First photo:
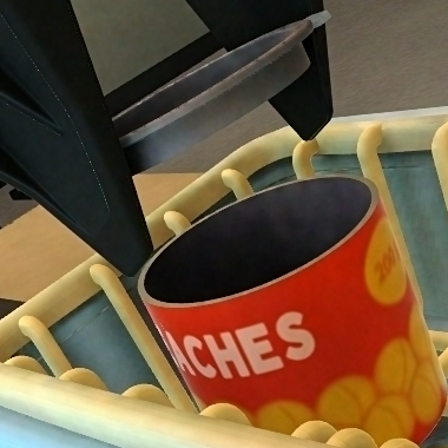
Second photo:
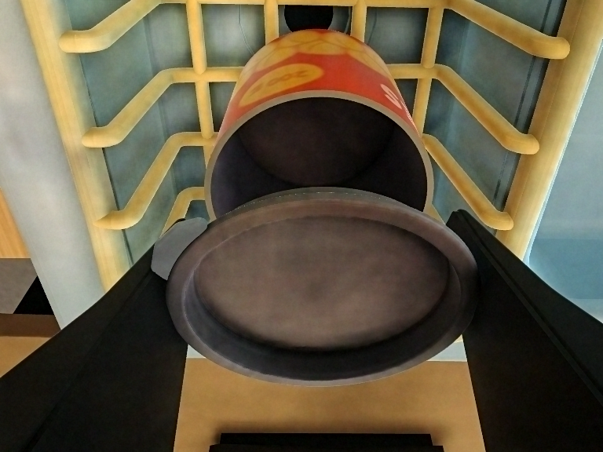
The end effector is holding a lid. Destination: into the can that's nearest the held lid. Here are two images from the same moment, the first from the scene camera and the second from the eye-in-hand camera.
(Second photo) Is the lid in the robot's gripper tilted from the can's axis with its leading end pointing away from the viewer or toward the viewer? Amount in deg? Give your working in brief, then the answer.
If it were straight, the lid would be seen about 43° from end-on
It's seen about 52° from end-on
Its rear end leans 52 - 43 = 9° away from the viewer, so its leading end points toward the viewer
Answer: toward, 9°
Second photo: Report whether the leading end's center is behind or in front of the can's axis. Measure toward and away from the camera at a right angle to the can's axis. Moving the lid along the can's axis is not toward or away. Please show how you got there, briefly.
The second photo: leading end at (320, 283), can at (318, 198)
The first photo: leading end at (198, 123), can at (255, 237)
Let g be the gap along the axis, d the offset away from the second photo's camera, and s the offset to the right in the second photo
s ≈ -0.4 mm
In the second photo it looks 19.1 mm out along the axis: 0.55 g + 0.84 d = 19.1
In the first photo it looks 29.3 mm out along the axis: 0.93 g + 0.27 d - 0.23 s = 29.3
Solving: g = 30.6 mm, d = 2.7 mm
Answer: behind
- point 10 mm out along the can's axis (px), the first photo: (240, 201)
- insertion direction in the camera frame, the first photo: [0.39, 0.84, 0.38]
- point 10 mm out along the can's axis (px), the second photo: (319, 220)
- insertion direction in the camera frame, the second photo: [0.00, -0.59, 0.81]
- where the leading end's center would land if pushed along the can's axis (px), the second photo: (317, 207)
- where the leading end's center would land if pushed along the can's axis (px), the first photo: (248, 236)
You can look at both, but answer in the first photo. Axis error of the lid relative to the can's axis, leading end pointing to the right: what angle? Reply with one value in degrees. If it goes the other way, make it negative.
5
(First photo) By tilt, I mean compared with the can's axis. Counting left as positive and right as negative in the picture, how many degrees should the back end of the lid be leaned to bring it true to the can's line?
-5°
